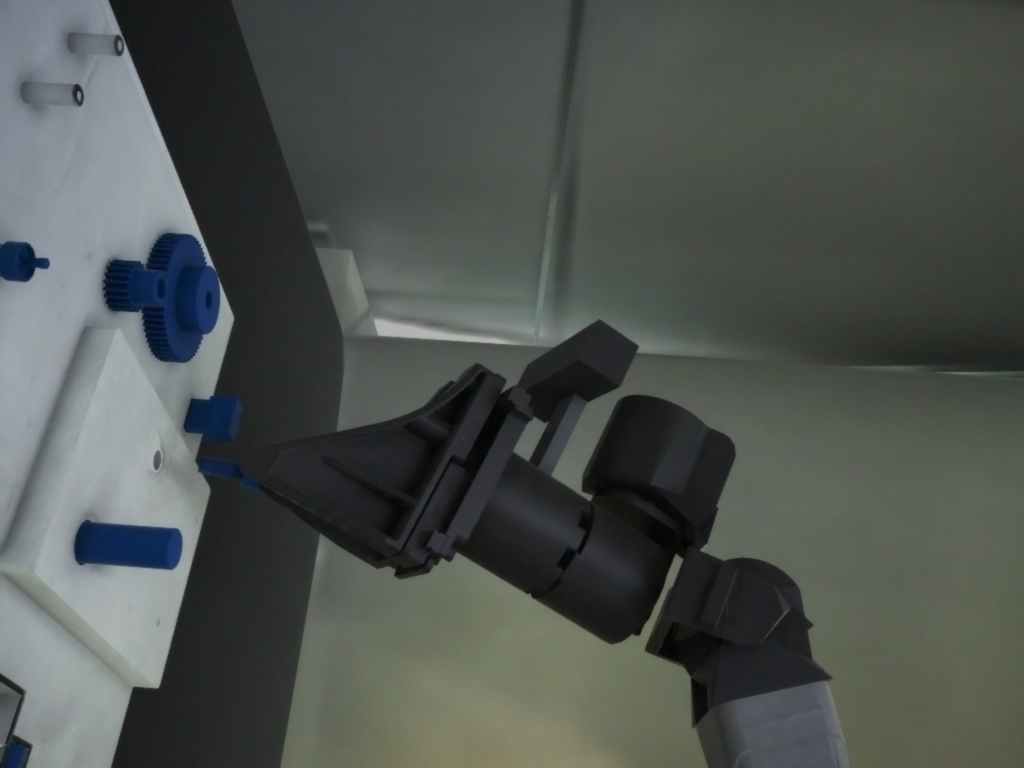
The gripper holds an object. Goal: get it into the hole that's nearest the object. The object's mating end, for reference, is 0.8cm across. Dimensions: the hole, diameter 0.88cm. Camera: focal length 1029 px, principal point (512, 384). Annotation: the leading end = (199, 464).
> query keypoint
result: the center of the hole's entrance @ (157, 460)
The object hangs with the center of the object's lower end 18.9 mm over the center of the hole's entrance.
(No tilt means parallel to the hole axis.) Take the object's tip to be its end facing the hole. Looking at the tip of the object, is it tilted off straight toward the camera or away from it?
Toward
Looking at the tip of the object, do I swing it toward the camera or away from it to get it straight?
Away
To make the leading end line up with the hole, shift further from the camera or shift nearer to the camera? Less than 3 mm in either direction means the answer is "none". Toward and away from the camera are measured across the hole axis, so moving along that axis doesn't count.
none
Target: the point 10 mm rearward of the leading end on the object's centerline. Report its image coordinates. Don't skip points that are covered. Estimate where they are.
(222, 468)
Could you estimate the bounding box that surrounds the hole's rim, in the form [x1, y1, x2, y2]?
[153, 450, 161, 470]
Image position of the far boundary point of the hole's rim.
(161, 460)
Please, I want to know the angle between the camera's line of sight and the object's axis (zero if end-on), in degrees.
88
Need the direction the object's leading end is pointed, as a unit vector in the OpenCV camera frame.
[-0.94, -0.22, -0.24]
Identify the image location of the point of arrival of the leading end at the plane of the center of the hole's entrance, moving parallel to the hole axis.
(159, 461)
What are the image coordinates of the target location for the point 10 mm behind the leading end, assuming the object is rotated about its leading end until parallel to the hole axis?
(221, 465)
